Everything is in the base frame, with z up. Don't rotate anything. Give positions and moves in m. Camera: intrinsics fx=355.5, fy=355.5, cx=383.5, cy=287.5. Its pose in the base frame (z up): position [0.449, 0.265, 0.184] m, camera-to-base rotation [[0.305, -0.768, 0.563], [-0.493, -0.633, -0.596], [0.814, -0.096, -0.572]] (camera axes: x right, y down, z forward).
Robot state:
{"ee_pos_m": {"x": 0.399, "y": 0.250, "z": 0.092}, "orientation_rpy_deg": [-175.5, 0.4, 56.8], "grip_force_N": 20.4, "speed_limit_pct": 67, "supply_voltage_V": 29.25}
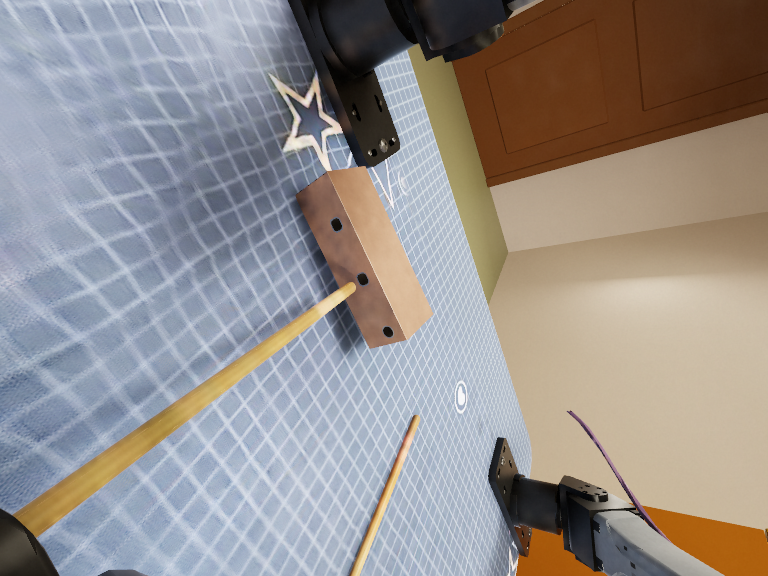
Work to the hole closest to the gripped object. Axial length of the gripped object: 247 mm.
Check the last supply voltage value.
29.25 V
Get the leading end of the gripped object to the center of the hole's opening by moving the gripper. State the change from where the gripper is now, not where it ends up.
{"x": 0.010, "y": -0.004, "z": 0.002}
